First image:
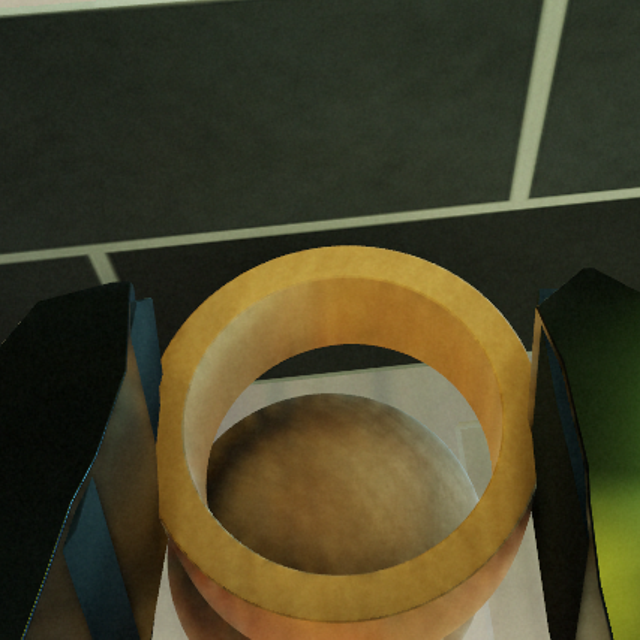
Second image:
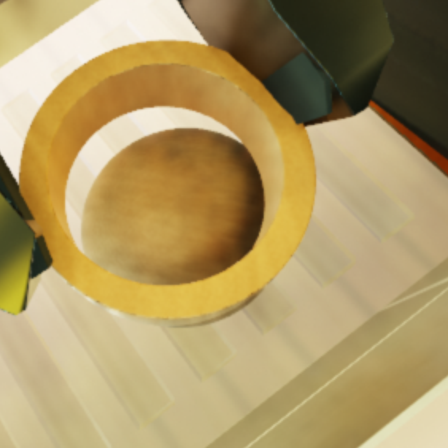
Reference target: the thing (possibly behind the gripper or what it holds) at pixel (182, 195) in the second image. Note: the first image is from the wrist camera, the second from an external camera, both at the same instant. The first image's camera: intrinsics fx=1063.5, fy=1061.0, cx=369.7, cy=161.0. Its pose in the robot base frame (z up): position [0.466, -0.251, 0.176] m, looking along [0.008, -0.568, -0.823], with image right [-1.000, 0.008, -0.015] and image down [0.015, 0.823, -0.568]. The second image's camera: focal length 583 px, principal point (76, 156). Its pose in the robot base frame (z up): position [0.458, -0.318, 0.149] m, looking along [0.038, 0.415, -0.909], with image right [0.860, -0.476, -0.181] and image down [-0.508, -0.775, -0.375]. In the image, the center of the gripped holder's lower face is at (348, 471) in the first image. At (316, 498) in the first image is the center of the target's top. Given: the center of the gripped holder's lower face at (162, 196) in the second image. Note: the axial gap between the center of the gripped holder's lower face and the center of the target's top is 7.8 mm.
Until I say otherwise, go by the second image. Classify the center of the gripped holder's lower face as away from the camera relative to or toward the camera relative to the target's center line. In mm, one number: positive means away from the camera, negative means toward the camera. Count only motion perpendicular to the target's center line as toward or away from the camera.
-2.5
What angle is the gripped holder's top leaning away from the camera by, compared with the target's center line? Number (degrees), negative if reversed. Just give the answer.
-3
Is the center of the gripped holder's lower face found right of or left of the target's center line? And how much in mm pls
left, 3.3 mm
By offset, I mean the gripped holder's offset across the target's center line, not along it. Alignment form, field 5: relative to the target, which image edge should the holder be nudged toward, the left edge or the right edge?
Right edge
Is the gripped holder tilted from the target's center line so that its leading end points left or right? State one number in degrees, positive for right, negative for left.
-2
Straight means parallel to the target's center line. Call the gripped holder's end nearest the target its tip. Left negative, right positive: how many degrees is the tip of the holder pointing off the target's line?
-2°
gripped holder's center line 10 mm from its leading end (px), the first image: (345, 434)
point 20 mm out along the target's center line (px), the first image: (305, 439)
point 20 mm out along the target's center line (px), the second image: (180, 152)
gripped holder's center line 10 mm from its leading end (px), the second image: (162, 179)
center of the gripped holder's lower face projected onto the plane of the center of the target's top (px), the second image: (164, 210)
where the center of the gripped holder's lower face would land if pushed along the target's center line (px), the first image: (351, 492)
